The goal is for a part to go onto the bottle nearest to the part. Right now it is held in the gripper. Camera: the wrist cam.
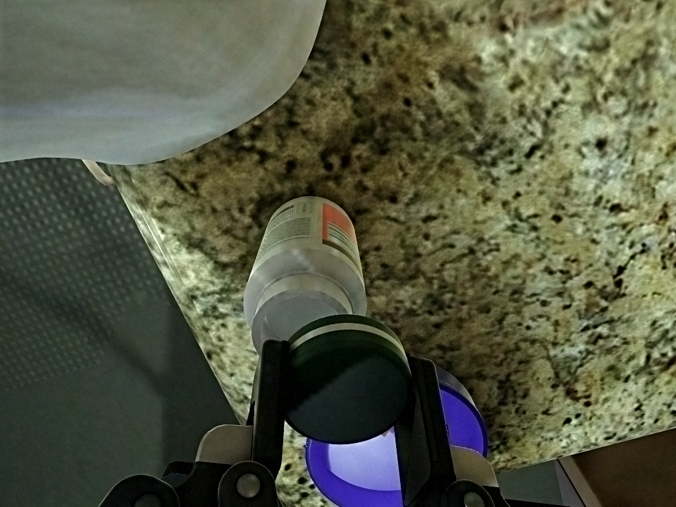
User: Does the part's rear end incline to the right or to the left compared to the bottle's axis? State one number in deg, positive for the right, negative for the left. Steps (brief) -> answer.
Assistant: Leading end at (342, 366)
10 mm back along its center line: (344, 389)
If it were straight, that would be at (343, 386)
The difference has a component of 1.9 px to the right
At about 3.43 px/mm, that's 1.9 / 3.43 = 0.6 mm
Its rear end leans asin(0.6 / 10) = 3° that way, so its leading end points to the left
=> 3
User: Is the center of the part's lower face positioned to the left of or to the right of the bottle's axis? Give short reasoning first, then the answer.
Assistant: Leading end at (342, 366), bottle at (302, 334)
Gap along the axis ≈ 27.5 mm
Pushed straight on, it lands at (339, 321)
Its miss has a component of 36.4 px to the right
Scale that way ≈ 2.74 px/mm
Offset = 36.4 / 2.74 = 13.3 mm
=> right
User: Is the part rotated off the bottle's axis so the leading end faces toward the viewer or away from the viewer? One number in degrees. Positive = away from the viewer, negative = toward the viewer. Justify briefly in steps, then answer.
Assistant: If it were straight, the part would be seen about 35° from end-on
It's seen about 41° from end-on
Its rear end leans 41 - 35 = 6° away from the viewer, so its leading end points toward the viewer
=> -6
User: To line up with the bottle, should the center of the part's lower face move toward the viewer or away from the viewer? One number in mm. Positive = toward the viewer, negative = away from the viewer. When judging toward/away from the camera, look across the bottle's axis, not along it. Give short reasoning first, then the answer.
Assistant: Leading end at (342, 366), bottle at (302, 334)
Gap along the axis ≈ 27.5 mm
Pushed straight on, it lands at (339, 321)
Its miss has a component of 13.5 px toward the viewer
Scale that way ≈ 2.38 px/mm
Offset = 13.5 / 2.38 = 5.7 mm
=> -5.7
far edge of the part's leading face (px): (339, 412)
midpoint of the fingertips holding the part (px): (343, 362)
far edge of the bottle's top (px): (303, 377)
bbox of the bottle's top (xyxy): [251, 288, 354, 377]
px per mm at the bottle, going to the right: 2.7
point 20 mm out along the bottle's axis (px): (300, 366)
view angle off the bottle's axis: 32°
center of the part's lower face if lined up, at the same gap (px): (299, 380)
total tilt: 7°
